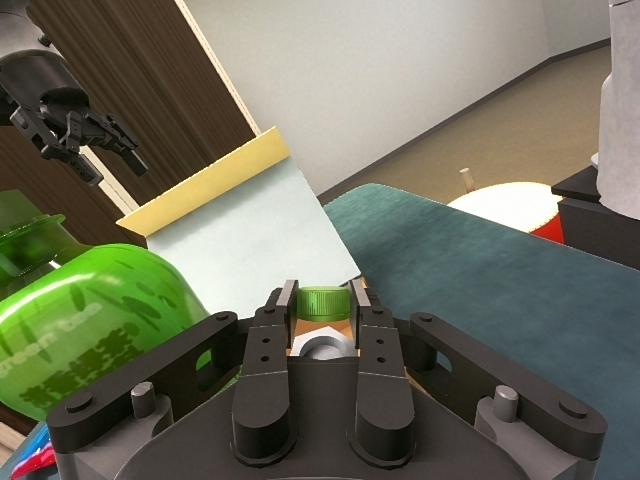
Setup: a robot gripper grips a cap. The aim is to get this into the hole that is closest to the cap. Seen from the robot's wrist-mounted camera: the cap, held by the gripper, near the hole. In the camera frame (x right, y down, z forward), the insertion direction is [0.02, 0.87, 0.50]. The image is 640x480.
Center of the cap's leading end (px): (323, 316)
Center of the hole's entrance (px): (323, 355)
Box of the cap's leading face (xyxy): [296, 311, 350, 322]
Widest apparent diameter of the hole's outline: 50 px
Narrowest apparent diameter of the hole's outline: 44 px
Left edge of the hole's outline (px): (298, 356)
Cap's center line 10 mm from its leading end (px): (323, 298)
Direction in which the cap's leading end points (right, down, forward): [0.00, 1.00, -0.09]
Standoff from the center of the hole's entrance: 32.0 mm
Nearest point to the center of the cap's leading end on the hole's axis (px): (323, 318)

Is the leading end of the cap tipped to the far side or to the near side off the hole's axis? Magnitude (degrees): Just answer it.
35° to the near side

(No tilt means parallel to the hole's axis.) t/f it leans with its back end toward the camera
false
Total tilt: 35°
